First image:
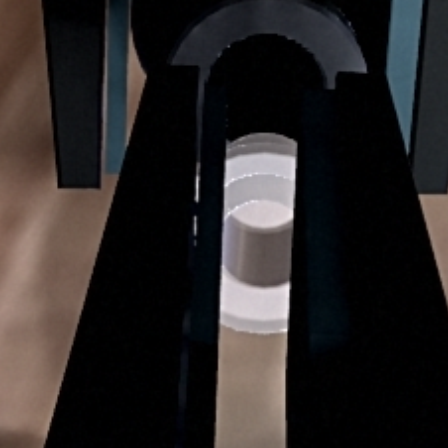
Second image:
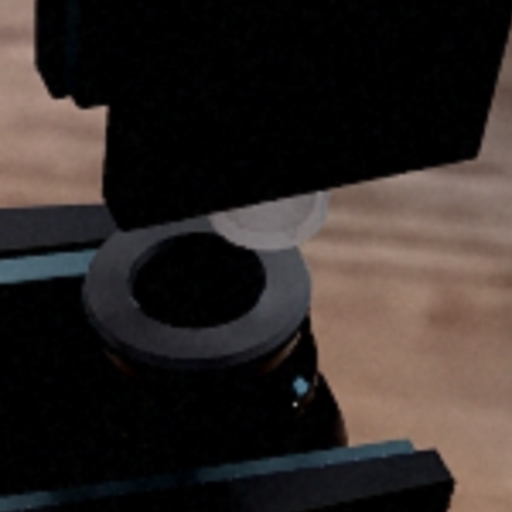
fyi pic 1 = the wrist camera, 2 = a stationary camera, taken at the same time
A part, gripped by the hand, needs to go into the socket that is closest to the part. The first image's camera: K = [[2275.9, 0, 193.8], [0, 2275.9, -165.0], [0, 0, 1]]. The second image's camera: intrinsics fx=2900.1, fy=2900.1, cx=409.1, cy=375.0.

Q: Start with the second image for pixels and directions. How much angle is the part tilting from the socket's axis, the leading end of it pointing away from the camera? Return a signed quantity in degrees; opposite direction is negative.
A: 3

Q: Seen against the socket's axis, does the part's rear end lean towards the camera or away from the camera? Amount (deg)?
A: 3° towards

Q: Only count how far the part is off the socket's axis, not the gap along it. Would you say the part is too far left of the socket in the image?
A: No

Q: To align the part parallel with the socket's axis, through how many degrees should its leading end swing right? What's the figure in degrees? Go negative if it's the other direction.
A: 2

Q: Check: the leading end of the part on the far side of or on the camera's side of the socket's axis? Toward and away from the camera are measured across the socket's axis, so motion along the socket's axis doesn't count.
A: far side
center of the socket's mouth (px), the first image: (265, 92)
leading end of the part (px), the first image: (264, 183)
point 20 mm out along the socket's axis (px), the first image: (278, 181)
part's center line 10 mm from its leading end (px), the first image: (264, 232)
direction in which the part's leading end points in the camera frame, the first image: [0.03, -0.28, 0.96]
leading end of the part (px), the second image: (266, 208)
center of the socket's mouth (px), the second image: (197, 280)
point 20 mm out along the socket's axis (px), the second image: (187, 97)
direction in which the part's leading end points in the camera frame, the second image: [-0.06, 0.66, 0.75]
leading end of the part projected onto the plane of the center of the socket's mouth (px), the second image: (268, 261)
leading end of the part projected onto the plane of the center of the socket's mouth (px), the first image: (261, 156)

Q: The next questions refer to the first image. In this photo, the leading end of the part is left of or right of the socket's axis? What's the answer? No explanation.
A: left

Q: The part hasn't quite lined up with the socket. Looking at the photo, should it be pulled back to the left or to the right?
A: It should be pulled back to the right.
